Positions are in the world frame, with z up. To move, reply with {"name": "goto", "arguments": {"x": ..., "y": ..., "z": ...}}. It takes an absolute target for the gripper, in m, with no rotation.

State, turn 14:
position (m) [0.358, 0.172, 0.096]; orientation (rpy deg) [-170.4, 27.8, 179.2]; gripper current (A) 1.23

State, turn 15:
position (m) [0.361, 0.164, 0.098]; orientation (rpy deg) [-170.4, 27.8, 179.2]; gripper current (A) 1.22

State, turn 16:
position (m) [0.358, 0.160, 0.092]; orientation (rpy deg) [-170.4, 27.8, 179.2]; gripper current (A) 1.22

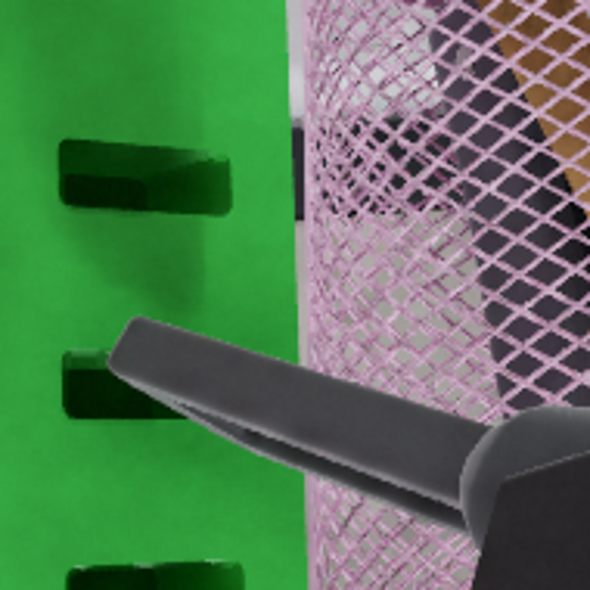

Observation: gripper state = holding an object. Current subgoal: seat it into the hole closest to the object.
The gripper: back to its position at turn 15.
{"name": "goto", "arguments": {"x": 0.361, "y": 0.164, "z": 0.098}}
